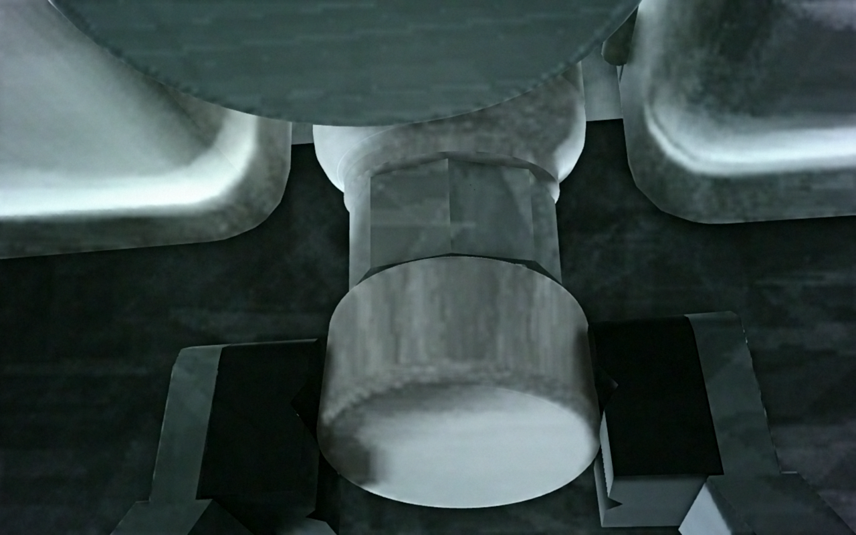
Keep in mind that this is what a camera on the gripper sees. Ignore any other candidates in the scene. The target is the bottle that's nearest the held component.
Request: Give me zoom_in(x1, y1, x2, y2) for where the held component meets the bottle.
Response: zoom_in(300, 165, 670, 535)
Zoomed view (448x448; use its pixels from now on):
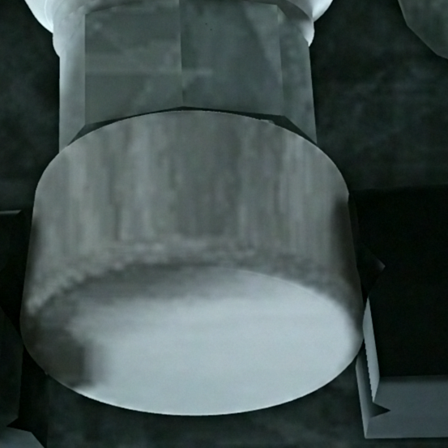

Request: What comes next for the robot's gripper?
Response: Tilt the held component's rear end 21° further from the camera, pivoting on its leading end. Move the held component 1.8 mm nearer to the camera. Then slide it straight on.
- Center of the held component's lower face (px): (191, 210)
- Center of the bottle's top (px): (187, 149)
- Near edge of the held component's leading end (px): (189, 108)
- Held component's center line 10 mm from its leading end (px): (191, 303)
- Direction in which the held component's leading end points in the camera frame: [0.02, -0.76, 0.65]
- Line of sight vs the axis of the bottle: 73°
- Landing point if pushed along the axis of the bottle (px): (189, 155)
